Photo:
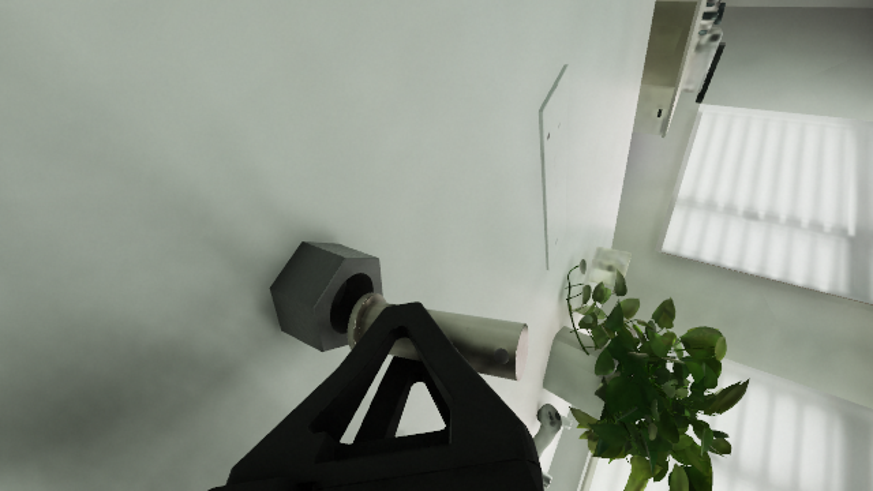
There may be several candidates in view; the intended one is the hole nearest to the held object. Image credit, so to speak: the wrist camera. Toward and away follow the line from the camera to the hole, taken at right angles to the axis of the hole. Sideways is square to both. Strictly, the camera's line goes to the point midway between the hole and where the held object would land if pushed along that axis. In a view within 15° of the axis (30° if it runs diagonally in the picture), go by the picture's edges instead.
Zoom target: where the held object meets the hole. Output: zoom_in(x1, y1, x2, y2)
zoom_in(260, 200, 550, 490)
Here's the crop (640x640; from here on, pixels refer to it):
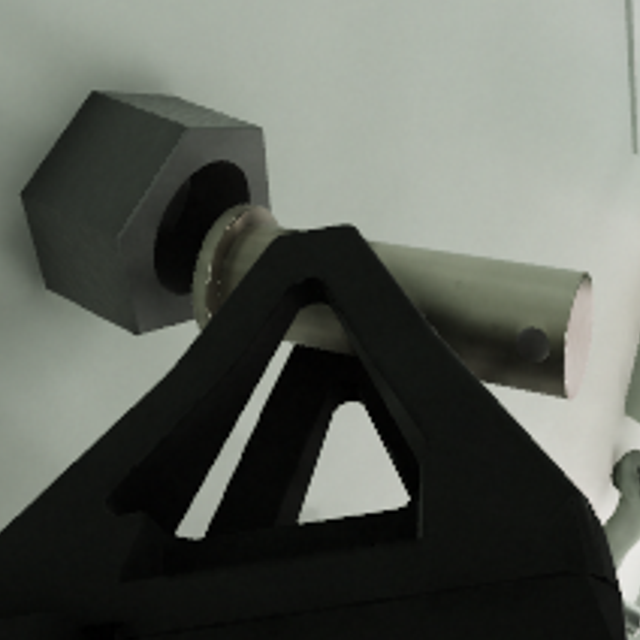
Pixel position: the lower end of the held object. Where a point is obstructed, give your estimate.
(234, 274)
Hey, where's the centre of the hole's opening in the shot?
(204, 227)
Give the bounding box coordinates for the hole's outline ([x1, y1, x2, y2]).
[153, 160, 249, 294]
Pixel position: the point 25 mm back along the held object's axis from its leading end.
(356, 296)
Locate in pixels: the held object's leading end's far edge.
(268, 288)
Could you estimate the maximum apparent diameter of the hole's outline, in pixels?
144 px
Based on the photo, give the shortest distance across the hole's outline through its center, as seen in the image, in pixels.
80 px
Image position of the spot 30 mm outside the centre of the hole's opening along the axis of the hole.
(335, 284)
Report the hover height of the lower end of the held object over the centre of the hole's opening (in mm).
10.3 mm
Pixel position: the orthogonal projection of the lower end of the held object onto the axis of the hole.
(247, 246)
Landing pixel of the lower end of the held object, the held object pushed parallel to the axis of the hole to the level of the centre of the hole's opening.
(191, 255)
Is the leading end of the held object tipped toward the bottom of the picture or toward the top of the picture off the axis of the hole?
Down
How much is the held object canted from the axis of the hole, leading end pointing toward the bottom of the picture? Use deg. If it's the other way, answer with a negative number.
12
